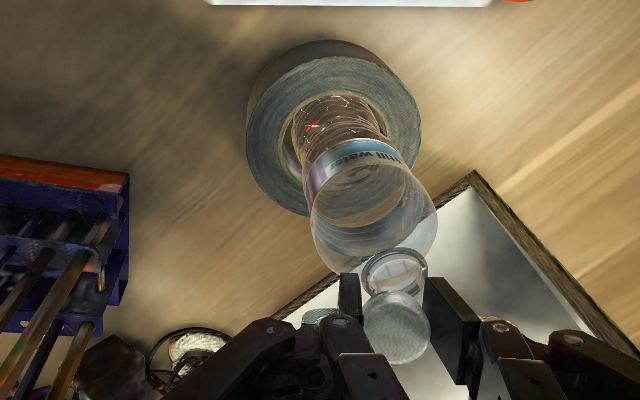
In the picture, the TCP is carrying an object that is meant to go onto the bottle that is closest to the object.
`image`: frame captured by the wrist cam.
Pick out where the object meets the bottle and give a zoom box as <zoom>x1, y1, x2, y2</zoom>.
<zoom>300, 220, 460, 380</zoom>
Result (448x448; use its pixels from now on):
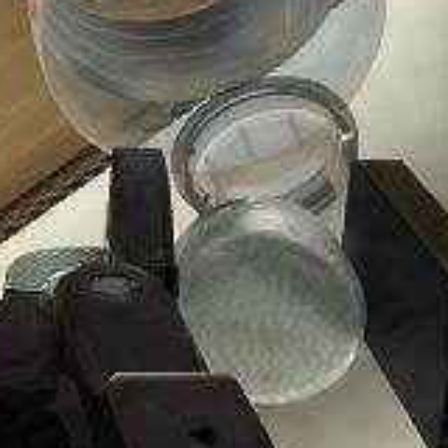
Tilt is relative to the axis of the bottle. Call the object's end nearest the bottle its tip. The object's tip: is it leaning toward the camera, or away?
away
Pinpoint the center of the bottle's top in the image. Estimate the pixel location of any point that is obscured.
x=283, y=199
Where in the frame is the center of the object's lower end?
x=255, y=283
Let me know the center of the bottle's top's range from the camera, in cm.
18.4 cm
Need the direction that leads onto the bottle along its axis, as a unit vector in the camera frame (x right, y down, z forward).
[-0.12, -0.53, 0.84]
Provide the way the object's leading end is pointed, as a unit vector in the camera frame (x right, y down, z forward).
[-0.02, -0.25, 0.97]
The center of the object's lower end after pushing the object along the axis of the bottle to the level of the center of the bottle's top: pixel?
x=229, y=206
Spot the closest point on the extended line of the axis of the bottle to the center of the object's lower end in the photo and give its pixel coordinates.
x=313, y=276
